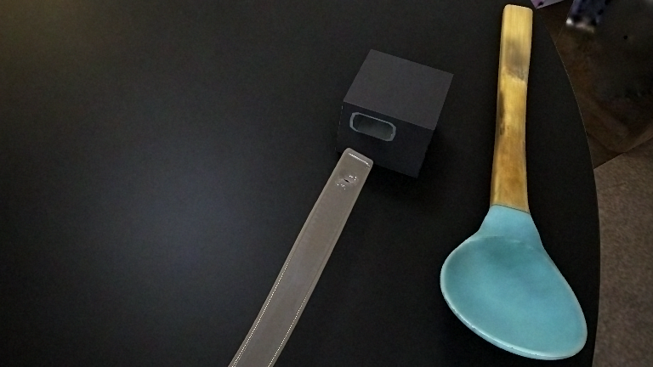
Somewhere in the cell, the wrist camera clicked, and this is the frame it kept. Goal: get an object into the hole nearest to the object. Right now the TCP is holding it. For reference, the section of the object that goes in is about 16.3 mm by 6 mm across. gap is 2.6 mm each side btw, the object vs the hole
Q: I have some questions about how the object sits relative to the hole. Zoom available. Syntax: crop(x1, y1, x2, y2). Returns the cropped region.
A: crop(280, 100, 460, 280)
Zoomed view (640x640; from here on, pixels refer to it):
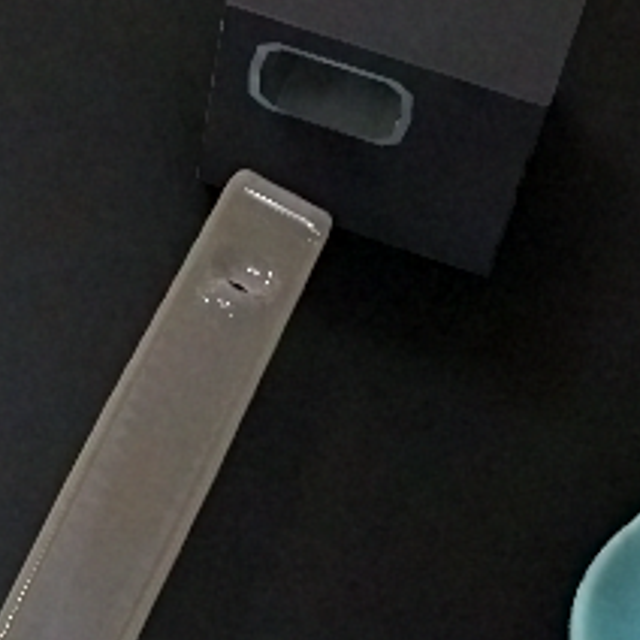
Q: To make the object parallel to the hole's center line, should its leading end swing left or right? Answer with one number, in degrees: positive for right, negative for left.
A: -2.0
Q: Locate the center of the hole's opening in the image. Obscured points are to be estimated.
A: (329, 94)
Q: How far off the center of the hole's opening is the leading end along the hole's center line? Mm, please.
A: 17.2 mm
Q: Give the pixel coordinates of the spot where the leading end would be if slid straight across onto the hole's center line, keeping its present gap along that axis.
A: (293, 173)
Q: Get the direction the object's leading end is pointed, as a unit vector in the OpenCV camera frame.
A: [0.35, -0.62, 0.70]
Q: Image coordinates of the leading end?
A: (283, 199)
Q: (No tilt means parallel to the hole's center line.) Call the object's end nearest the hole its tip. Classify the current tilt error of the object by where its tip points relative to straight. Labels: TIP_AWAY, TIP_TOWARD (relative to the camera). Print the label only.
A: TIP_AWAY
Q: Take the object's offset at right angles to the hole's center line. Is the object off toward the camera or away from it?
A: away
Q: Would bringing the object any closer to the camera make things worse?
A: No
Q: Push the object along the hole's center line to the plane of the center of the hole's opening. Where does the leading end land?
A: (318, 121)
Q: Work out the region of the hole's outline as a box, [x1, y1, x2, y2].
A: [259, 50, 401, 138]
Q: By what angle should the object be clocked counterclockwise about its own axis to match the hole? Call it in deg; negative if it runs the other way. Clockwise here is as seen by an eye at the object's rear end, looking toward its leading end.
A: 12.1
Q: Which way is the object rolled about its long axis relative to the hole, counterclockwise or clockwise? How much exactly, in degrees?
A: 12.1 degrees clockwise
